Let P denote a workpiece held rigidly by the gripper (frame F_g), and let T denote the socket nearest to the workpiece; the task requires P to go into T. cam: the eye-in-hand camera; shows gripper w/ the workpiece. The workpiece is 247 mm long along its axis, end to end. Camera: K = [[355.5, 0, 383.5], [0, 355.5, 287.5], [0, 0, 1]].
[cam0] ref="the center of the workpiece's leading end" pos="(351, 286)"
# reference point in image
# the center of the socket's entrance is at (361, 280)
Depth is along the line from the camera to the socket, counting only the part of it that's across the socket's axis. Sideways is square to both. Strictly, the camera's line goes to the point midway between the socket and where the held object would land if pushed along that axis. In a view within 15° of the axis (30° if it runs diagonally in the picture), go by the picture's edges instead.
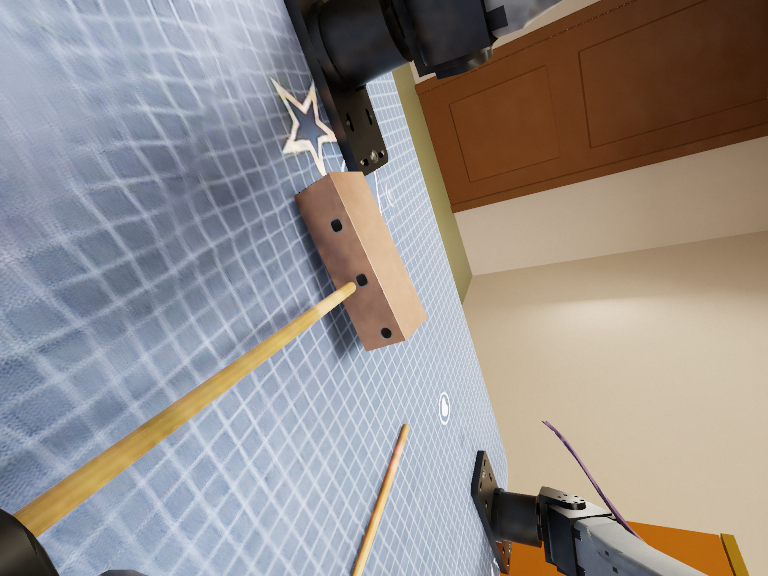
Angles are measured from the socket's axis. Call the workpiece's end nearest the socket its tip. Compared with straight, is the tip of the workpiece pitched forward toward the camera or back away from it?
The tip is pitched back away from the camera.

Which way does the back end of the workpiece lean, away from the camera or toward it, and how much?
Toward the camera, 10 degrees.

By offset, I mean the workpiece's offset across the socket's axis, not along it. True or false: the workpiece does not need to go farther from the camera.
True

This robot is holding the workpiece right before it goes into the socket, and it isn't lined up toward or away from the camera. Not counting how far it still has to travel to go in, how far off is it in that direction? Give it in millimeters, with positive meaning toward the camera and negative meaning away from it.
-2.0 mm

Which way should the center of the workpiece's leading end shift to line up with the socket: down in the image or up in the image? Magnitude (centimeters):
Up, 0.04 cm
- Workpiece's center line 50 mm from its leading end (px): (317, 311)
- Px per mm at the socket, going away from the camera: 1.2
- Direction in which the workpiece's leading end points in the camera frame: [0.27, -0.26, 0.93]
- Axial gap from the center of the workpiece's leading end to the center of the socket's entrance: 1.06 cm
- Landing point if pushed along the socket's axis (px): (359, 281)
